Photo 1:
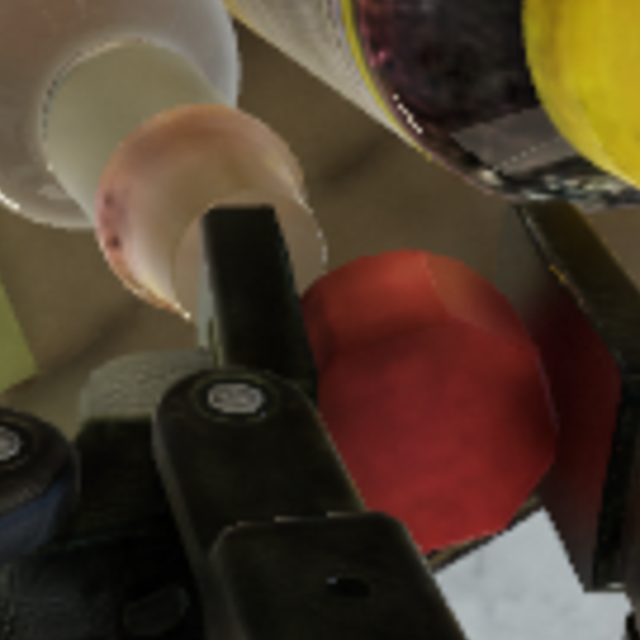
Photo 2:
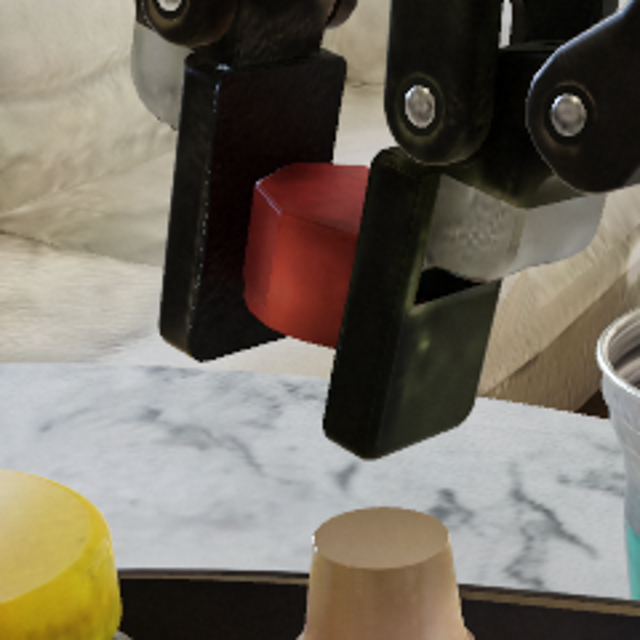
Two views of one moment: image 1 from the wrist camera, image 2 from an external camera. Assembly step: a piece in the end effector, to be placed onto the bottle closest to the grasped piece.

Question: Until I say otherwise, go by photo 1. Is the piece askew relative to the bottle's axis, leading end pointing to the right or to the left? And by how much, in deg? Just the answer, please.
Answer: Right, 10 deg
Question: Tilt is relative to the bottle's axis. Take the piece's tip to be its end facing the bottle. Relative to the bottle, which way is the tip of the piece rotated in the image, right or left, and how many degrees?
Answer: Right, 10 degrees
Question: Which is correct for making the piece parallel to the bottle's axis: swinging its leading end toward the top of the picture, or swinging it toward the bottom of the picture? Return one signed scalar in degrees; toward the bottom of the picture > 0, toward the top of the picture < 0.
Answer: 5
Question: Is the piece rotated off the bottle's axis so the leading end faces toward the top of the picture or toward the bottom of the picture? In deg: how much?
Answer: Up, 5 deg
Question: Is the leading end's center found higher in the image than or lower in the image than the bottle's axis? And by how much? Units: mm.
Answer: Higher, 0.5 mm
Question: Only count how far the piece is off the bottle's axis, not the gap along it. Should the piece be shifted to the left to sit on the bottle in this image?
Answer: Yes
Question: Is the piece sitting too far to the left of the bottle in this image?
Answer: No
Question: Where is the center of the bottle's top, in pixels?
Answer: (248,265)
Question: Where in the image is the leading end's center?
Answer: (392,365)
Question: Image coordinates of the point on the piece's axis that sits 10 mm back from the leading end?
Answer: (413,417)
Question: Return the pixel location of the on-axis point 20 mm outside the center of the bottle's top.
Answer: (306,332)
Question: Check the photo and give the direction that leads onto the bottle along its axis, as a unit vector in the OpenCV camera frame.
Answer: [-0.15, -0.37, 0.92]
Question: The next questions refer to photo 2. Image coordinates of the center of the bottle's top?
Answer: (381,536)
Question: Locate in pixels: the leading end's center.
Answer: (342,308)
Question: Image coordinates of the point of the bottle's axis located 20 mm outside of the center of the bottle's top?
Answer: (376,395)
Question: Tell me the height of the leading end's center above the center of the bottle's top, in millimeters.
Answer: 30.5 mm
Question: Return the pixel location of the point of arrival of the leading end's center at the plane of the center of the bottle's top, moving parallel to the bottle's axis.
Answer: (350,526)
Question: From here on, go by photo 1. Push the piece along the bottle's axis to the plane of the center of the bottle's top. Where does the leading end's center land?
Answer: (292,259)
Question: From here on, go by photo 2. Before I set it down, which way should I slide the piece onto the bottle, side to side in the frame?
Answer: Right
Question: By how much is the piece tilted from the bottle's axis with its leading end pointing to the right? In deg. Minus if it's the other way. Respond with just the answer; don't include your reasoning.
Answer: -11
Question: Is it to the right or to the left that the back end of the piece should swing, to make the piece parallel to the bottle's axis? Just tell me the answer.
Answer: Left
